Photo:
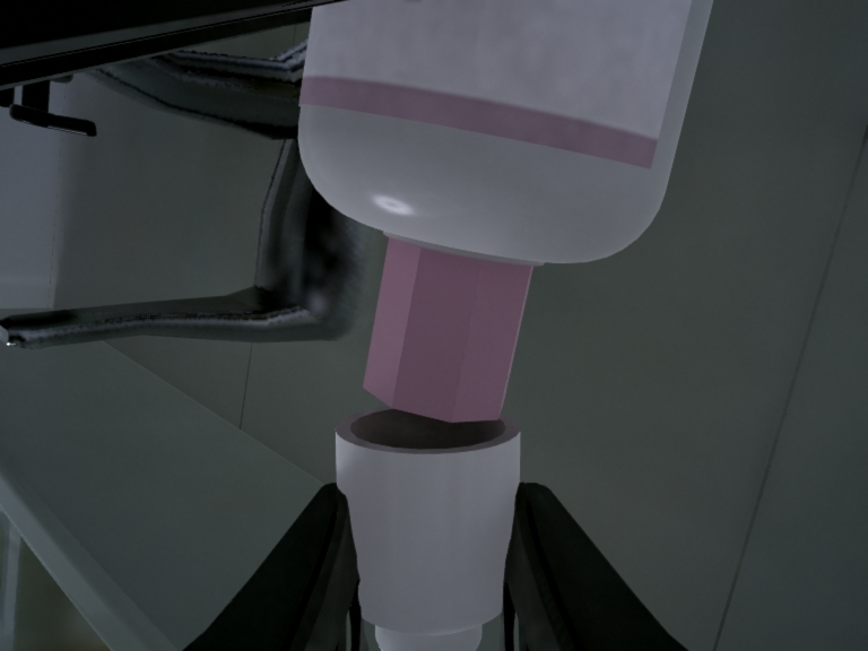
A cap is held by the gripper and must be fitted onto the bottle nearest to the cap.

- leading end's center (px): [428, 425]
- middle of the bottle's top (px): [435, 396]
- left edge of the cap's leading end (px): [336, 424]
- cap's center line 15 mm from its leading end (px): [428, 536]
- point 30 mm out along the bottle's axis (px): [394, 604]
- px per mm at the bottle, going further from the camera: 2.3
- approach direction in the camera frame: [0.18, -0.96, -0.21]
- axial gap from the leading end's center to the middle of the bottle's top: 0.40 cm

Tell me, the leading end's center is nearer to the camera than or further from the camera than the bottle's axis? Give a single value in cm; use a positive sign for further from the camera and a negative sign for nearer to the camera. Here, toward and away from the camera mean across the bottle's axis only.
-0.02

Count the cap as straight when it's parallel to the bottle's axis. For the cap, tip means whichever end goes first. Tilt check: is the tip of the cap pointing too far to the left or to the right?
left

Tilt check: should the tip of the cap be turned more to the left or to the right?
right

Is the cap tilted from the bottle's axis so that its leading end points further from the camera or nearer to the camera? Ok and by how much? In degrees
3 deg further

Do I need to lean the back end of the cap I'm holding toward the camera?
No.
